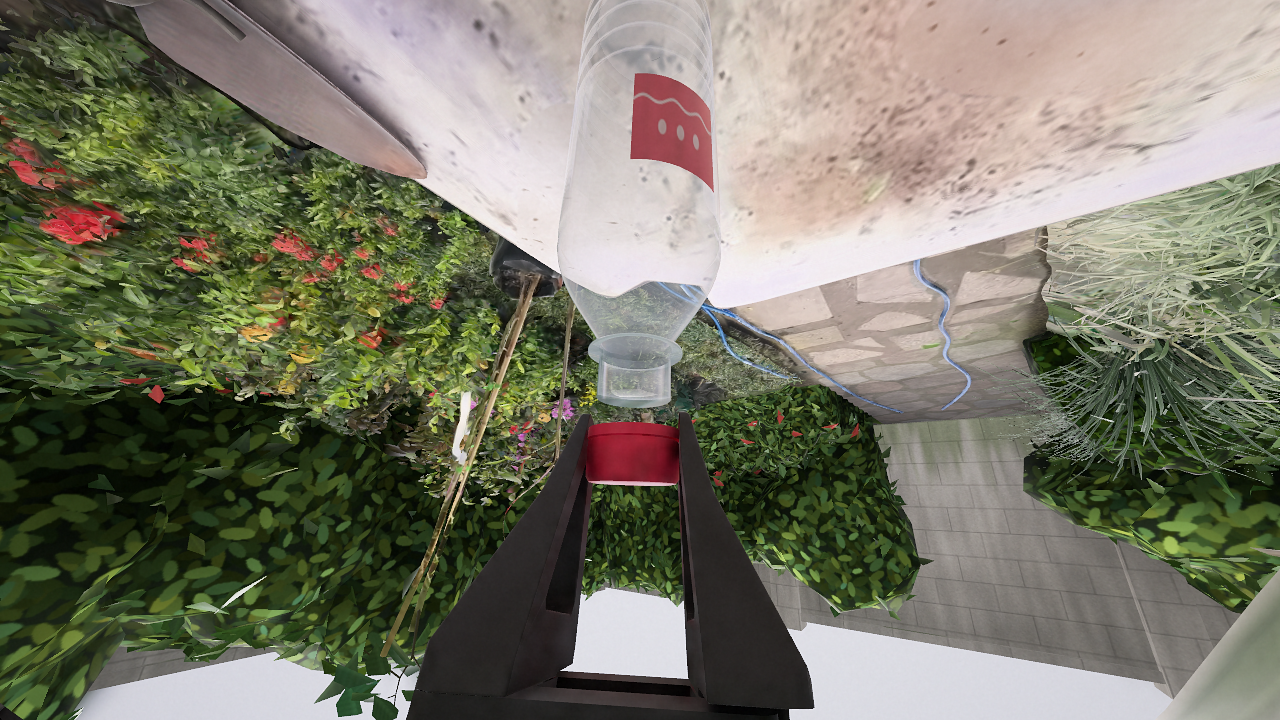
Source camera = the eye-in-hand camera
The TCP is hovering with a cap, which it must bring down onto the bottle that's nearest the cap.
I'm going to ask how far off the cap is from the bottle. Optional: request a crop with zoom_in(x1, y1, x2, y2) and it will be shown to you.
zoom_in(540, 330, 700, 490)
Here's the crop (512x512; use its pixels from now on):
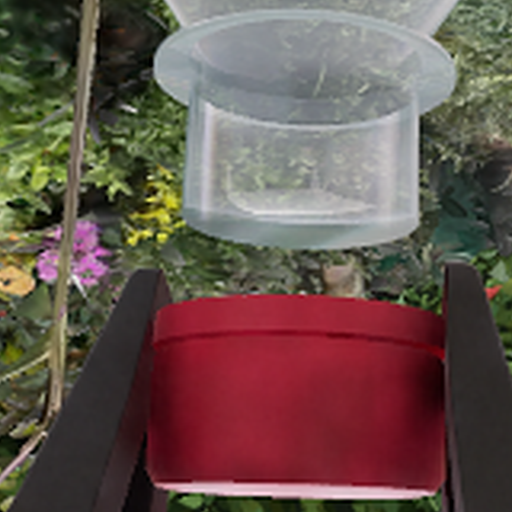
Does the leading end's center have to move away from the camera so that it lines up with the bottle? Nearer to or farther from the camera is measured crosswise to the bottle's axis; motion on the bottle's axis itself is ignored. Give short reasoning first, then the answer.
Leading end at [300, 321], bottle at [299, 221]
Gap along the axis ≈ 8.8 mm
Pushed straight on, it lands at [303, 242]
Its miss has a component of 21.2 px away from the camera
Scale that way ≈ 2.27 px/mm
Offset = 21.2 / 2.27 = 9.3 mm
Answer: No
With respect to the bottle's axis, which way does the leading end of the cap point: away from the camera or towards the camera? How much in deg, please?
Towards, 1 deg
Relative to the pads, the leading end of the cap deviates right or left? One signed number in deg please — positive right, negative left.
0
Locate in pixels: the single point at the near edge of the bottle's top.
[300, 187]
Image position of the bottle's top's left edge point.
[179, 216]
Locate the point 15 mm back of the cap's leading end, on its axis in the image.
[296, 463]
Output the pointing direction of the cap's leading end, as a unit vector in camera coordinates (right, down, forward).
[0.03, -0.94, 0.33]
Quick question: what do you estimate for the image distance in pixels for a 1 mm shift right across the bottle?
9.5
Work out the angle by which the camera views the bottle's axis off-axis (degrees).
75 deg
